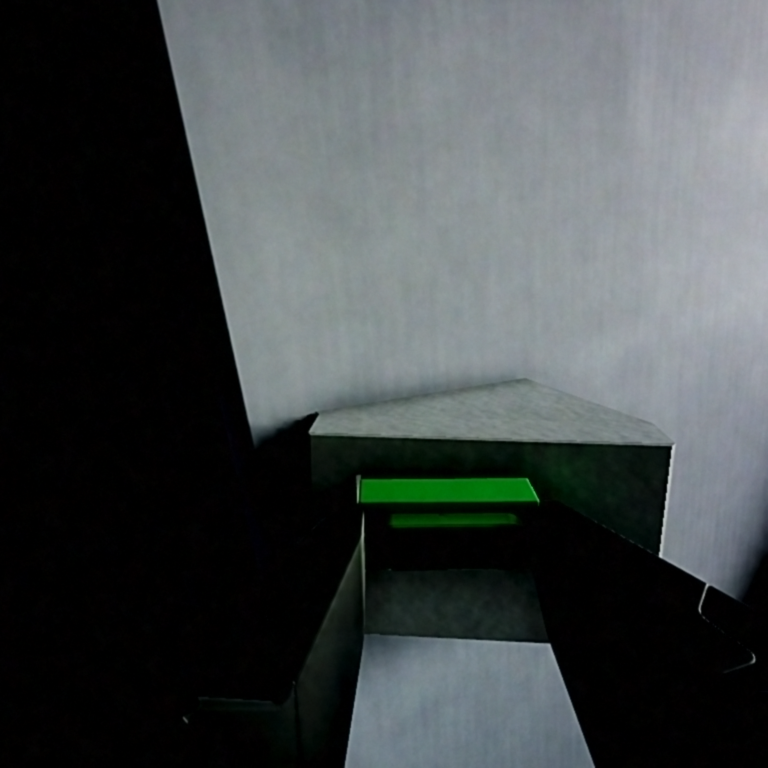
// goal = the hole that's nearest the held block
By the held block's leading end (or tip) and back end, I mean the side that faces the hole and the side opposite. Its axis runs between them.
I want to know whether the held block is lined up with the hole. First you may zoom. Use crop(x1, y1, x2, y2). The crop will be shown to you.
crop(190, 230, 580, 620)
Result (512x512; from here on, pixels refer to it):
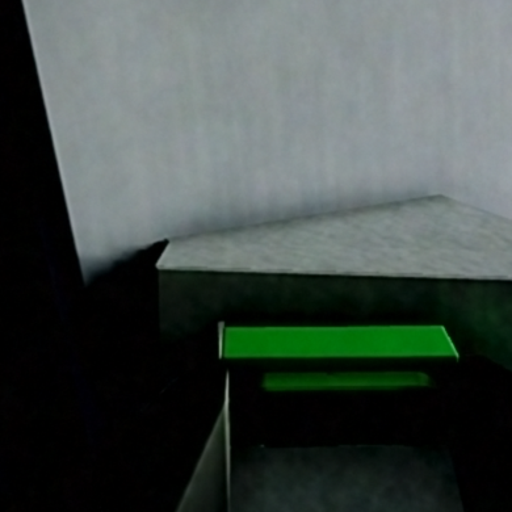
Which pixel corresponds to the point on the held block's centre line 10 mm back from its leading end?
(341, 409)
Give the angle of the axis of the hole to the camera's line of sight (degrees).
25 degrees
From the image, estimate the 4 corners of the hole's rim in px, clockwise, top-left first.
(218, 321), (459, 329), (451, 444), (218, 433)
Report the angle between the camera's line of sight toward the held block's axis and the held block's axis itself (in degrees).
31 degrees
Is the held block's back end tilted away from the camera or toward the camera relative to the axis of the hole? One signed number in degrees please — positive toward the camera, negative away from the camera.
-6
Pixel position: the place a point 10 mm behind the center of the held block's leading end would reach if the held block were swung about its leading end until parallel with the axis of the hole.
(335, 402)
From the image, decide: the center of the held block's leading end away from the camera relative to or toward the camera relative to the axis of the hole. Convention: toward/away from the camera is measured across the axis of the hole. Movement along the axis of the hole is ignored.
Toward
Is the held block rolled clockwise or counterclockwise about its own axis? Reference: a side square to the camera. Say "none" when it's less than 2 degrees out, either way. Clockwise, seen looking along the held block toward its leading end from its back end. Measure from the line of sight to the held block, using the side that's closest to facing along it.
Clockwise
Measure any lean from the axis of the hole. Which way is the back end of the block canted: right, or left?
It's canted right.
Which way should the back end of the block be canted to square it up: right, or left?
It should be canted left.
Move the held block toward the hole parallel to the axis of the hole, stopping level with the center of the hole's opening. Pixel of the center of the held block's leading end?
(333, 347)
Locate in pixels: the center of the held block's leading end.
(333, 367)
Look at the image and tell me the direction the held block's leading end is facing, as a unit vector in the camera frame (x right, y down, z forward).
[-0.01, -0.33, 0.94]
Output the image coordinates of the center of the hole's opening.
(335, 383)
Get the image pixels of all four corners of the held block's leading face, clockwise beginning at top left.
(223, 325), (446, 324), (440, 408), (224, 410)
